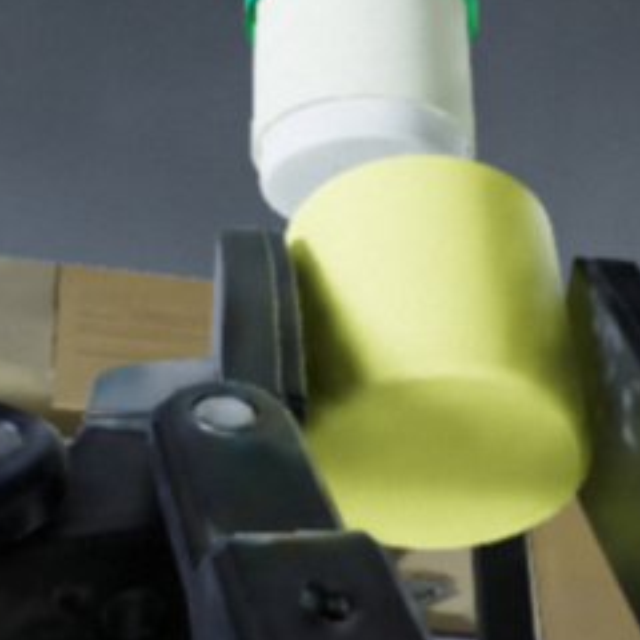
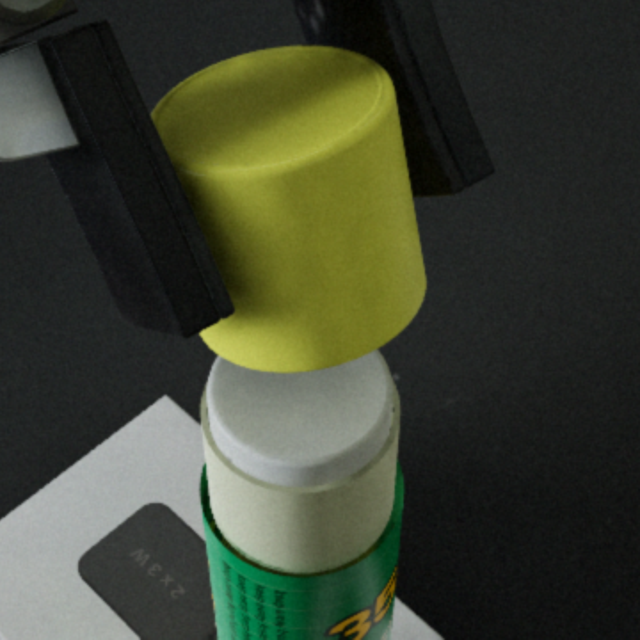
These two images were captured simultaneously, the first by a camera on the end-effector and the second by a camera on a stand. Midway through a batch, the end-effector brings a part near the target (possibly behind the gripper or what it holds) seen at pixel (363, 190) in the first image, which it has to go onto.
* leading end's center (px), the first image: (417, 250)
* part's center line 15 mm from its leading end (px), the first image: (427, 355)
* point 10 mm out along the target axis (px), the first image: (365, 265)
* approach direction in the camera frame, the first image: [0.04, -0.81, 0.58]
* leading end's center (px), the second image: (309, 296)
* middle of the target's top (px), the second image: (299, 385)
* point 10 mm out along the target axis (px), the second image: (299, 337)
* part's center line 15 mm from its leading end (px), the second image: (288, 200)
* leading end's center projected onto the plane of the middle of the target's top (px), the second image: (310, 344)
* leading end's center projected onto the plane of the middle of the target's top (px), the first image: (413, 173)

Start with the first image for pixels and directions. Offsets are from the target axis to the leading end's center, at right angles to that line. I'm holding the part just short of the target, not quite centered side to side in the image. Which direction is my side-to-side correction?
Leftward.

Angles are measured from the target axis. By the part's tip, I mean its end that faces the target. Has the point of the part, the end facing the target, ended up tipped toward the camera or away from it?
Away from it

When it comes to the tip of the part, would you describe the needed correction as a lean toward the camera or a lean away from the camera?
Toward

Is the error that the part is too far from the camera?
No

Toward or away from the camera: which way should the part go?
Away from the camera

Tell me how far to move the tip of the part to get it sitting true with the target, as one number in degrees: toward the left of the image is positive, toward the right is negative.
-2°

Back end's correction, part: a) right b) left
b
